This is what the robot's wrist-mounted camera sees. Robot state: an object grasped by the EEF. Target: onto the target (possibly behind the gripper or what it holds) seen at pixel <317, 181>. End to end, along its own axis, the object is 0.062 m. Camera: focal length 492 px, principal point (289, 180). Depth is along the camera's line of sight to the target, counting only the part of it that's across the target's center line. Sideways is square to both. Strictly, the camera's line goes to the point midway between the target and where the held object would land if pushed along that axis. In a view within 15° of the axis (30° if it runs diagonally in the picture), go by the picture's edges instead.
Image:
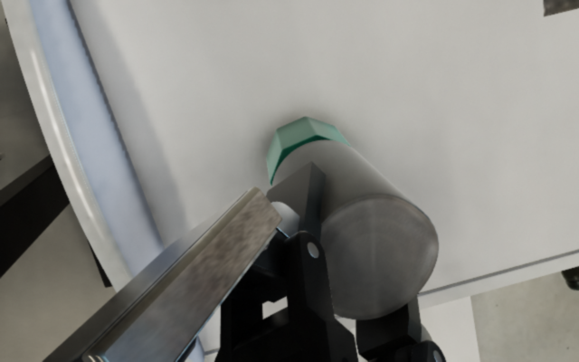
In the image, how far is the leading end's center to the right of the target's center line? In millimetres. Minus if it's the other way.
0.2
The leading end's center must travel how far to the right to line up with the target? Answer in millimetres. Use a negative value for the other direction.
-0.2
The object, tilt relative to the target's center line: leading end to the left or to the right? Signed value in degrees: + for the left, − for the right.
5
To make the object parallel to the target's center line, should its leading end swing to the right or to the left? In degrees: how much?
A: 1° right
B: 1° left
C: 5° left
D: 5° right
D
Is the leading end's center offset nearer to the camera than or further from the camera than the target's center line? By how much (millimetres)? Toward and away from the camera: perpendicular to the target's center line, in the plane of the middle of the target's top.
further, 2.6 mm
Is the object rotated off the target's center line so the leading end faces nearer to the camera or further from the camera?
nearer
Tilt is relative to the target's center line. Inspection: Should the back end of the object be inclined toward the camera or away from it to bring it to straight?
The back end should be inclined 4° toward the camera.
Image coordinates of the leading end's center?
(321, 188)
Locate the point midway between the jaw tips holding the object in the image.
(341, 221)
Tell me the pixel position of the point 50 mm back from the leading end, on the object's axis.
(358, 243)
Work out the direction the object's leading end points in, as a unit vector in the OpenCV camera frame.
[-0.19, -0.35, 0.92]
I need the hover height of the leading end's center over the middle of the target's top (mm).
2.8 mm
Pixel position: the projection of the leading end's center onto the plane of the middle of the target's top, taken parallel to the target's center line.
(320, 186)
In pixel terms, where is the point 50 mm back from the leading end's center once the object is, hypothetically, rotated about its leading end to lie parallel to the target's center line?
(343, 239)
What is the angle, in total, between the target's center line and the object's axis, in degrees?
6°
